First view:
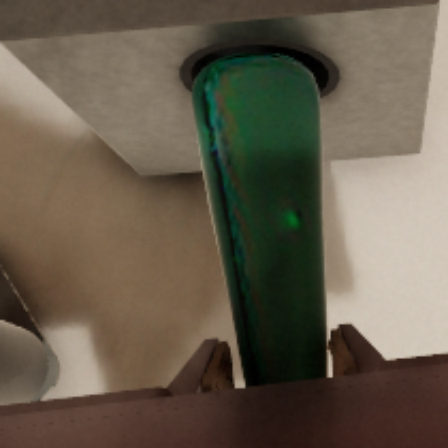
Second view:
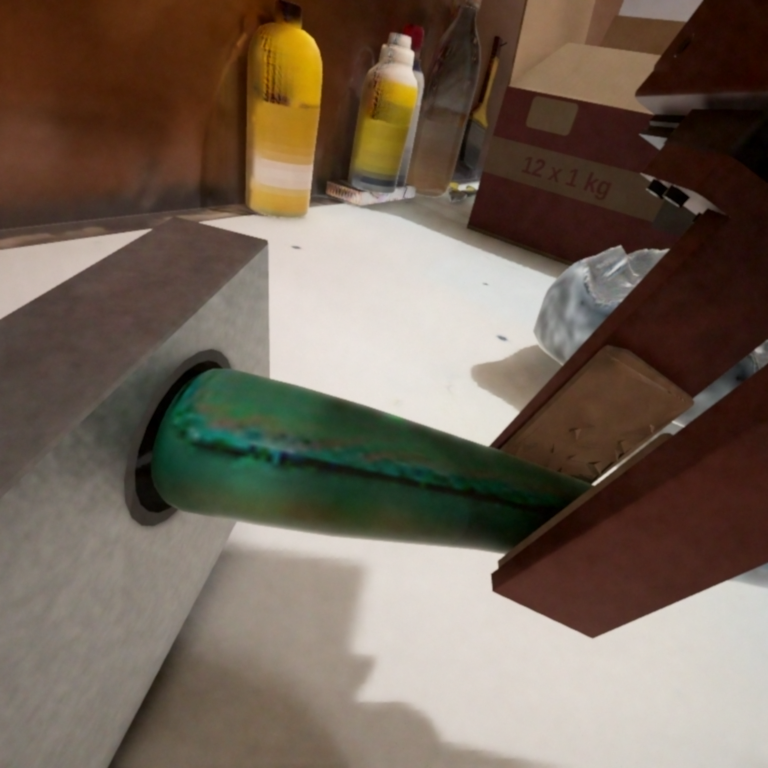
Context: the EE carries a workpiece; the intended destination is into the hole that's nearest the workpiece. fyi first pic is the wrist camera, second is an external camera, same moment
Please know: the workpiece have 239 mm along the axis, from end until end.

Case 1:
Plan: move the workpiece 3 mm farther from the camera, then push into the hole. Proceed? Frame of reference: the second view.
No. Swing the workpiece's rear end 2.6° down in the image and 2.2° closer to the camera, pivoting on its leading end. Then make that move, and guide it straight in.
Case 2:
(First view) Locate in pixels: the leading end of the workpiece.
(254, 75)
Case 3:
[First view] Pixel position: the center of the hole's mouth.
(261, 78)
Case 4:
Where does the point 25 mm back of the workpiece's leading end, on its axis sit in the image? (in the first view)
(264, 168)
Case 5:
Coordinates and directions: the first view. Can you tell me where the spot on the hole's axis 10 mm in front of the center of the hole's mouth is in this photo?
(263, 114)
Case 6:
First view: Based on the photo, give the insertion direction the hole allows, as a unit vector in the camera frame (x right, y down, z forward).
[-0.07, -0.98, 0.16]
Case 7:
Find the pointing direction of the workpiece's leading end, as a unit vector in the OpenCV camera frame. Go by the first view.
[-0.13, -0.98, 0.16]
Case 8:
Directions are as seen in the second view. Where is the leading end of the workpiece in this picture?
(185, 430)
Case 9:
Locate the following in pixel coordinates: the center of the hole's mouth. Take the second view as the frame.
(189, 432)
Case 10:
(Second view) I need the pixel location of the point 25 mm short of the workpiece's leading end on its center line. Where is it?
(301, 456)
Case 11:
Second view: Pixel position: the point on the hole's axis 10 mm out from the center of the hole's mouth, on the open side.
(233, 444)
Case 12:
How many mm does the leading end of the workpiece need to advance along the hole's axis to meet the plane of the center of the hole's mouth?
0 mm
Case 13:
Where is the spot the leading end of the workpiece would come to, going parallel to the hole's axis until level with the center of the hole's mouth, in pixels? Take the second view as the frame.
(184, 430)
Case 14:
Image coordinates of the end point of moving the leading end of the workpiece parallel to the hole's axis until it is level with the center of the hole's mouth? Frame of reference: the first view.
(254, 74)
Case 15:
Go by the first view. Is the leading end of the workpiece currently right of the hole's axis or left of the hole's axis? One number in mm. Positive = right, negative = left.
-2
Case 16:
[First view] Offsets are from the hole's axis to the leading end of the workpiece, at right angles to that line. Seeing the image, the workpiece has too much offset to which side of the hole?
The left
